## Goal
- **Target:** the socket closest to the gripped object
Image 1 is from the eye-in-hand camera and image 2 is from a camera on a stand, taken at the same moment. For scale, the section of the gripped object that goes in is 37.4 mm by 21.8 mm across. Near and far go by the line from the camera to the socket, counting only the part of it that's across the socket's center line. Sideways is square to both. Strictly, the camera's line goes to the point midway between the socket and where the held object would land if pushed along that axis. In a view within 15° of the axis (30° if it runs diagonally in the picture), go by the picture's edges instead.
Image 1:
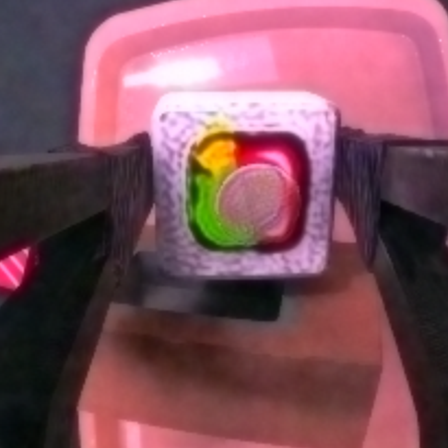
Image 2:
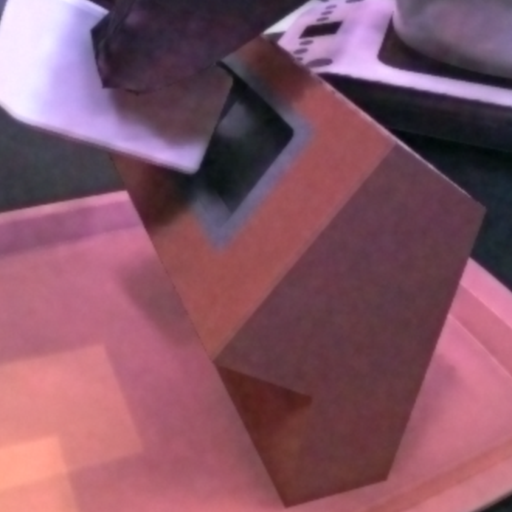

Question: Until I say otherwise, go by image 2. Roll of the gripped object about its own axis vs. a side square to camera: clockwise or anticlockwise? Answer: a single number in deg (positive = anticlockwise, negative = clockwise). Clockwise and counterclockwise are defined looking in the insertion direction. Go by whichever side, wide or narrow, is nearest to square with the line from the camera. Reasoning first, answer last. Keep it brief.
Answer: Across its leading end, its midline runs from (162, 156) to (198, 65)
Square to the camera, that would run from (163, 156) to (197, 65)
So it's rolled about 1° clockwise
=> -1
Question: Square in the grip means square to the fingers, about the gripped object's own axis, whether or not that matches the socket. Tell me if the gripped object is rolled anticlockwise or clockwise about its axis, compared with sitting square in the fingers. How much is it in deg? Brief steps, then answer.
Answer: Across its leading end, its midline runs from (162, 156) to (198, 65)
Square in the fingers, that would run from (160, 155) to (200, 66)
So it's rolled about 6° anticlockwise
=> Anticlockwise, 6°
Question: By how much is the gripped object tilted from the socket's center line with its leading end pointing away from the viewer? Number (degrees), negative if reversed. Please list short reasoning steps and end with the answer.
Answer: Leading end at (180, 111)
30 mm back along its center line: (52, 61)
If it were straight, that would be at (62, 40)
The difference has a component of 0.6 px away from the viewer
At about 1.64 px/mm, that's 0.6 / 1.64 = 0.4 mm
Its rear end leans asin(0.4 / 30) = 1° that way, so its leading end points toward the viewer
=> -1
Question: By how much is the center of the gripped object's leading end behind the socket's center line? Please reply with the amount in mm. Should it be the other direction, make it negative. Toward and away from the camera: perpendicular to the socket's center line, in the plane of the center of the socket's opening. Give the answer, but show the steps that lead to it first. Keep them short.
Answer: Image 2: leading end at (180, 111), socket at (219, 137)
Image 1: leading end at (241, 262), socket at (199, 283)
Let g be the gap along the axis, d the offset away from image 2's camera, and s the offset downward in image 2
s ≈ -0.4 mm
In image 2 it looks 10.2 mm out along the axis: 0.84 g + 0.54 d = 10.2
In image 1 it looks 9.6 mm across the axis (right is positive): 1.0 d + 0.06 s = 9.6
Solving: g = 6.0 mm, d = 9.6 mm
=> 9.6
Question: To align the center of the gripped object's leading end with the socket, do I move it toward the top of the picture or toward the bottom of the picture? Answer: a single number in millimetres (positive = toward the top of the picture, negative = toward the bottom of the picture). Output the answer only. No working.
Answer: -0.4
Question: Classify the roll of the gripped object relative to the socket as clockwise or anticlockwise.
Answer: Anticlockwise
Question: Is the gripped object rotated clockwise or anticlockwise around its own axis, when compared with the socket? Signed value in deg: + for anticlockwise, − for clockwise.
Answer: 15
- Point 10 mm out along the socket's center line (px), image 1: (198, 246)
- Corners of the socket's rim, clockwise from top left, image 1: (137, 249), (288, 265), (277, 323), (102, 301)
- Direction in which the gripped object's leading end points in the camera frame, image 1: [0.01, 0.96, 0.27]
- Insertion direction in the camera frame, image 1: [0.03, 0.91, 0.41]
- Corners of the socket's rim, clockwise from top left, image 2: (220, 57), (296, 132), (218, 231), (160, 140)
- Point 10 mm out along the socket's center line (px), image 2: (183, 115)
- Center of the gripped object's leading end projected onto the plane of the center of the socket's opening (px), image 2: (200, 123)
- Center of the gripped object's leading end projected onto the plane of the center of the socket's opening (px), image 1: (240, 284)
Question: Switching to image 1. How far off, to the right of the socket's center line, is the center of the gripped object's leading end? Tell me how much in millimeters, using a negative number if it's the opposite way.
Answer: 9.6
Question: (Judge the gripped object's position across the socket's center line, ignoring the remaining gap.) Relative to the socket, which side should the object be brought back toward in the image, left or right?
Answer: Left
